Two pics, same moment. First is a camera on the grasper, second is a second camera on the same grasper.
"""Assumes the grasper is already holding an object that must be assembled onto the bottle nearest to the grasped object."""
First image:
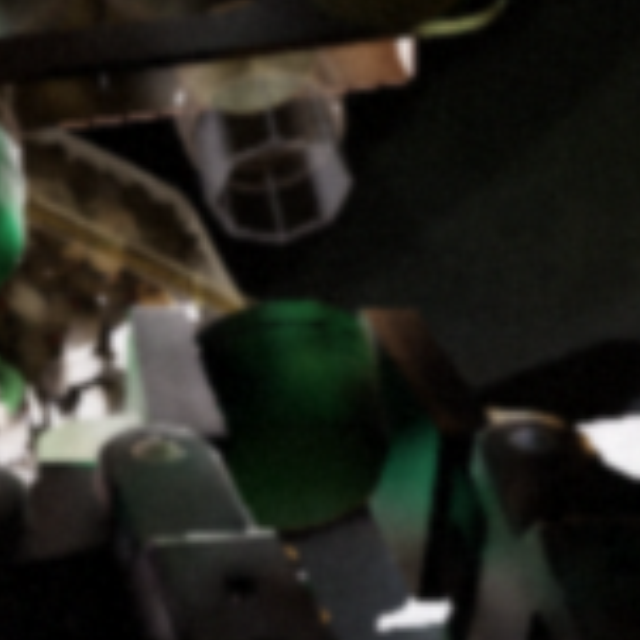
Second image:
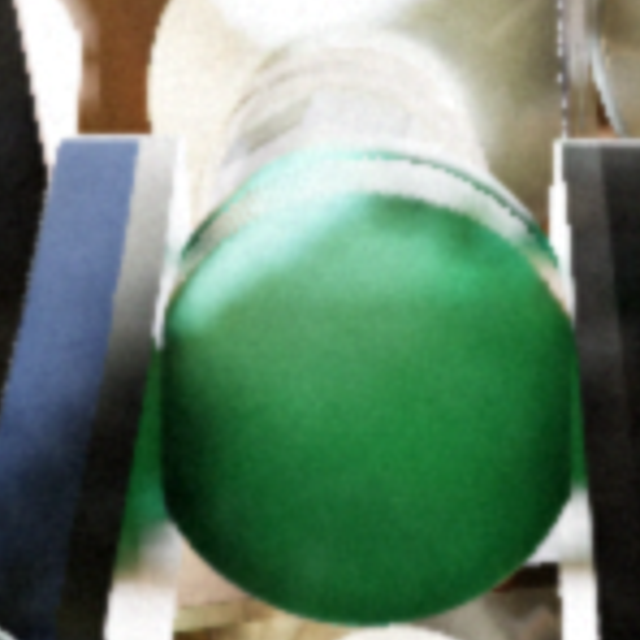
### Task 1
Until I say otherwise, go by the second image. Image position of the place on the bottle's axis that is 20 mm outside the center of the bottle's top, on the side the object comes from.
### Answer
[309, 328]
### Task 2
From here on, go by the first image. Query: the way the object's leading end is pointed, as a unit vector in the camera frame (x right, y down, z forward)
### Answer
[0.01, -0.71, 0.70]
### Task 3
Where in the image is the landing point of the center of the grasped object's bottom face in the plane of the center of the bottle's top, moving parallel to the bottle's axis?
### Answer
[244, 206]
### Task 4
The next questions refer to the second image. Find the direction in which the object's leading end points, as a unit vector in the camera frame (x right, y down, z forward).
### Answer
[0.00, -0.15, 0.99]
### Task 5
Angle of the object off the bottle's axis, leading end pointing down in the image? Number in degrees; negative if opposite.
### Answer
1
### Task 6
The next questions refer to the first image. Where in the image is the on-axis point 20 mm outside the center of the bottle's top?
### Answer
[301, 299]
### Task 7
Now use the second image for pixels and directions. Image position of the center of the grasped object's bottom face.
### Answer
[370, 328]
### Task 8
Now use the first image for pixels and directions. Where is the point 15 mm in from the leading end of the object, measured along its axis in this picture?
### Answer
[289, 461]
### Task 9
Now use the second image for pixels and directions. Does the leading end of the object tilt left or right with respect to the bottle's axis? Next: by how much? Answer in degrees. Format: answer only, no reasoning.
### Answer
left, 2°
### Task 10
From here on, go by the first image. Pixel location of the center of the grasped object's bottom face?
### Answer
[275, 363]
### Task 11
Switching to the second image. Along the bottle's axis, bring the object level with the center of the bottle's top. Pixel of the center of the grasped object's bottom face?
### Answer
[386, 219]
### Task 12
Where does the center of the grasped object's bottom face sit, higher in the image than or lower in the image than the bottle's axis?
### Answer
higher
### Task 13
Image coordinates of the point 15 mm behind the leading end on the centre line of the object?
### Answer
[365, 405]
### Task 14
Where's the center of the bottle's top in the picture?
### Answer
[328, 252]
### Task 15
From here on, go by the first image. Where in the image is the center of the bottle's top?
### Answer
[278, 192]
